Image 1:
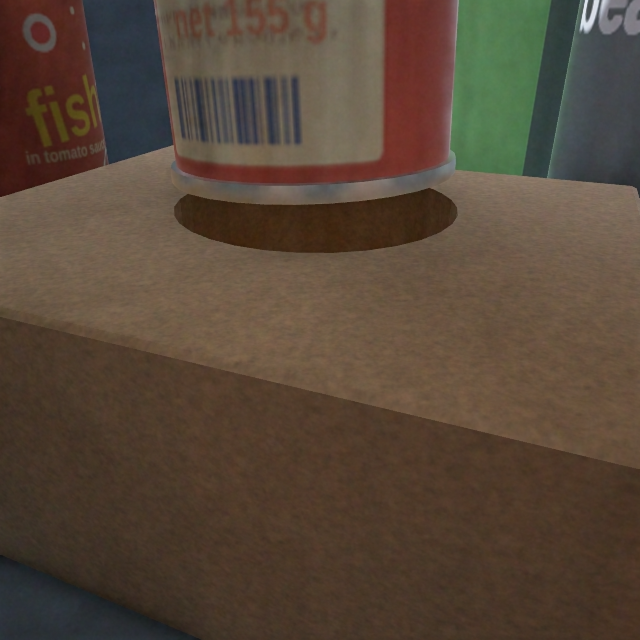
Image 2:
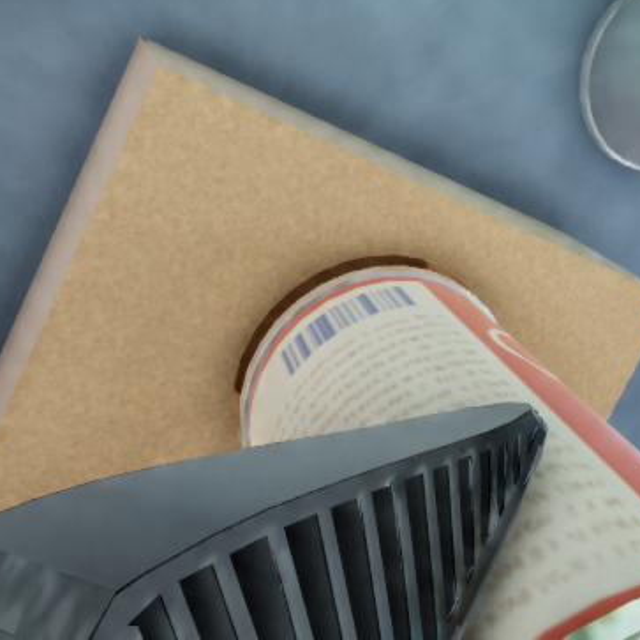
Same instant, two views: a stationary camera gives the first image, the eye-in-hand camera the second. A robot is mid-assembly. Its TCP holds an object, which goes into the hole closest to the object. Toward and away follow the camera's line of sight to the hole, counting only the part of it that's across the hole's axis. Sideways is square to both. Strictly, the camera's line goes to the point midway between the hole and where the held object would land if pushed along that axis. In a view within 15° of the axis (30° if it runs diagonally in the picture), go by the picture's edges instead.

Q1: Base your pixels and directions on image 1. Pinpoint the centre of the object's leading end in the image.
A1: (313, 171)
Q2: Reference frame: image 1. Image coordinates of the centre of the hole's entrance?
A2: (315, 203)
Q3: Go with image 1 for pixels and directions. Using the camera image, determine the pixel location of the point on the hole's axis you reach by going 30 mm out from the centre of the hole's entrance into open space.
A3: (316, 23)
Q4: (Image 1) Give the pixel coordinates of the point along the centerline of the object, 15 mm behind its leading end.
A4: (310, 83)
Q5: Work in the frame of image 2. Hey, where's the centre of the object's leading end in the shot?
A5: (379, 397)
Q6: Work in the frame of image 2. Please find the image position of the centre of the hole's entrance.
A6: (372, 385)
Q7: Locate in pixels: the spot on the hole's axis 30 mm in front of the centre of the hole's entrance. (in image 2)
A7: (431, 476)
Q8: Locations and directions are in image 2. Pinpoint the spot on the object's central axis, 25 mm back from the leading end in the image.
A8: (425, 470)
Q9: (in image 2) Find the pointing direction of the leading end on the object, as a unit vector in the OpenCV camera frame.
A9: [-0.32, -0.25, 0.92]
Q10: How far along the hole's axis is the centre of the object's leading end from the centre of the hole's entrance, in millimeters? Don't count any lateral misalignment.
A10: 5.8 mm
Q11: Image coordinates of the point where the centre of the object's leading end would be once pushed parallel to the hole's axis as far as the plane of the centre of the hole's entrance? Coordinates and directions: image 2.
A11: (370, 382)
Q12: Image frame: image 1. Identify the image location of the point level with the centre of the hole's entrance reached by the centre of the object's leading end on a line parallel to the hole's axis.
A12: (313, 202)
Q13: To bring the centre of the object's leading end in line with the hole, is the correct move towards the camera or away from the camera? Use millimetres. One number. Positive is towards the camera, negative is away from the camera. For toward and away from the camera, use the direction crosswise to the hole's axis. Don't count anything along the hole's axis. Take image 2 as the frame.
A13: -0.7
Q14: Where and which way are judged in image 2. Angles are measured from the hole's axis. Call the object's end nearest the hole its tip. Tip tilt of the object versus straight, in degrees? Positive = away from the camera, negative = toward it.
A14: +3°
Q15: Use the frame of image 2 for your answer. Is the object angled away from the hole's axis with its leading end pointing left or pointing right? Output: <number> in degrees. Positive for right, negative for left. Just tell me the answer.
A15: 1
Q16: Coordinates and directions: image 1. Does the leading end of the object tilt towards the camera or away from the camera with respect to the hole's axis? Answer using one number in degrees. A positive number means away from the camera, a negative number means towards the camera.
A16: -2
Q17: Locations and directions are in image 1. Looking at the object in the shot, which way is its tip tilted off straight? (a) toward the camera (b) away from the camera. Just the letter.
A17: a
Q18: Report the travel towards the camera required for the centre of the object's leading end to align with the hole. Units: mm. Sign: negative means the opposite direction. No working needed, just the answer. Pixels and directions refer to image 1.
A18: 0.6
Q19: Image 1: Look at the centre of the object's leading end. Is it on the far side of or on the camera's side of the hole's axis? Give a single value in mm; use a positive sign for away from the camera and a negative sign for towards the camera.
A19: 0.6
